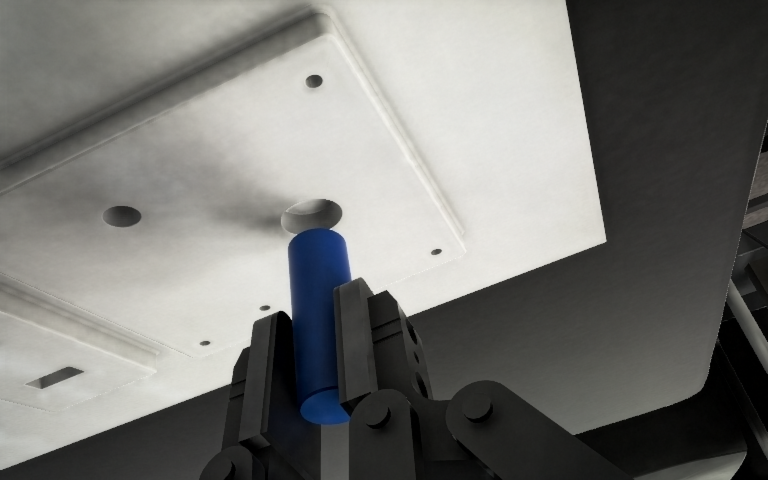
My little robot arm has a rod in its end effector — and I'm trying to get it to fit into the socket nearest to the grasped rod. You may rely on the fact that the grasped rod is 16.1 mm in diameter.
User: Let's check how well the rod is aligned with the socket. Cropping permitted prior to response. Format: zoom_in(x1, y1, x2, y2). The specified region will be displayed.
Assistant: zoom_in(200, 90, 530, 420)
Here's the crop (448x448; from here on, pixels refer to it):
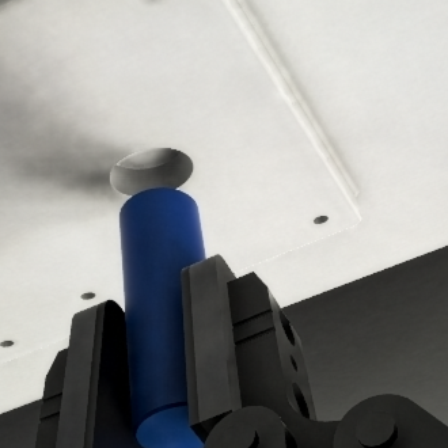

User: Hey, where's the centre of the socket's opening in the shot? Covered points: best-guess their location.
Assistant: [151, 173]

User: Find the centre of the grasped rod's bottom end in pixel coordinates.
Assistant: [159, 214]

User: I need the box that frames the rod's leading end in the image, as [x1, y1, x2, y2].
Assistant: [119, 185, 198, 241]

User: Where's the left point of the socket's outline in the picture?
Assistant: [110, 181]

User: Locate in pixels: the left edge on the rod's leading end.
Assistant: [119, 220]

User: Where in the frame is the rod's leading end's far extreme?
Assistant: [163, 240]

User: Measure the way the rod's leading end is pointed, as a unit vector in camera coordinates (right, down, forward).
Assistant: [-0.15, -0.71, 0.69]

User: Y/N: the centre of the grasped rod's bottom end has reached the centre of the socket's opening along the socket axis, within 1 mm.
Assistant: No

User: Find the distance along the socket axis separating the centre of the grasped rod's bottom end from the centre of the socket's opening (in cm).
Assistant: 0.98 cm

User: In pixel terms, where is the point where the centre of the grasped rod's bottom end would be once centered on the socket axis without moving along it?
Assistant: [159, 213]

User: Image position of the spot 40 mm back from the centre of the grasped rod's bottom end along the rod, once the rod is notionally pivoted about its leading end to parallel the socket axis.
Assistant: [196, 401]

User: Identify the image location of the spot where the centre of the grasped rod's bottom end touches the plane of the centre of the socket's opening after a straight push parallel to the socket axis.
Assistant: [151, 174]

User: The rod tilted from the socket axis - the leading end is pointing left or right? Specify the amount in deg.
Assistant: Right, 4°

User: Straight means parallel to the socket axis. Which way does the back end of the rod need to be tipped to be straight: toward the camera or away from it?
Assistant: The back end needs to be tipped away from the camera.
